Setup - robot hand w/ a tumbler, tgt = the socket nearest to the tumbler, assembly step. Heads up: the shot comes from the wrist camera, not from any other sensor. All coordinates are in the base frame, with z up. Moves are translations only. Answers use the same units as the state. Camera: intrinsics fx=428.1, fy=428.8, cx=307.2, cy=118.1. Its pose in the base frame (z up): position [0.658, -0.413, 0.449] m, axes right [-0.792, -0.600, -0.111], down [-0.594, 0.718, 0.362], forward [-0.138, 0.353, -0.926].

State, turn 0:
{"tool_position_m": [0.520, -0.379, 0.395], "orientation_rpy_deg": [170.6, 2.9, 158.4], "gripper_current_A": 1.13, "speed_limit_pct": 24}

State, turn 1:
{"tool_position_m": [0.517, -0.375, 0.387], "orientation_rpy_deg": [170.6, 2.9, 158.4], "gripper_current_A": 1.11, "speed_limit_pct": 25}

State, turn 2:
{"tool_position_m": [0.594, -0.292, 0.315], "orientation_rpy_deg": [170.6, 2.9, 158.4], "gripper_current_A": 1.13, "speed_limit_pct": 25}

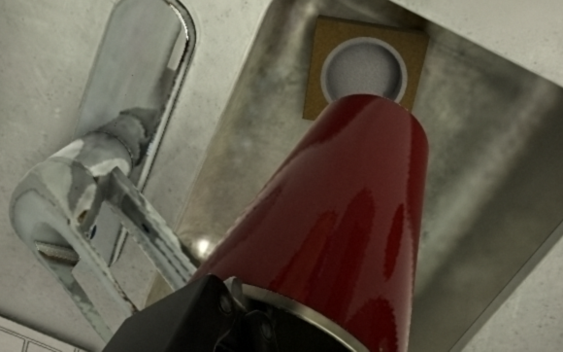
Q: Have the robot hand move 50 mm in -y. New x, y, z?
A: [0.594, -0.342, 0.315]

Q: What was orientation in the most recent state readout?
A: [170.6, 2.9, 158.4]

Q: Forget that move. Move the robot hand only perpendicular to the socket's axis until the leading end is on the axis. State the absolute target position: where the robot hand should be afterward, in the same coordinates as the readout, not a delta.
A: [0.590, -0.283, 0.315]
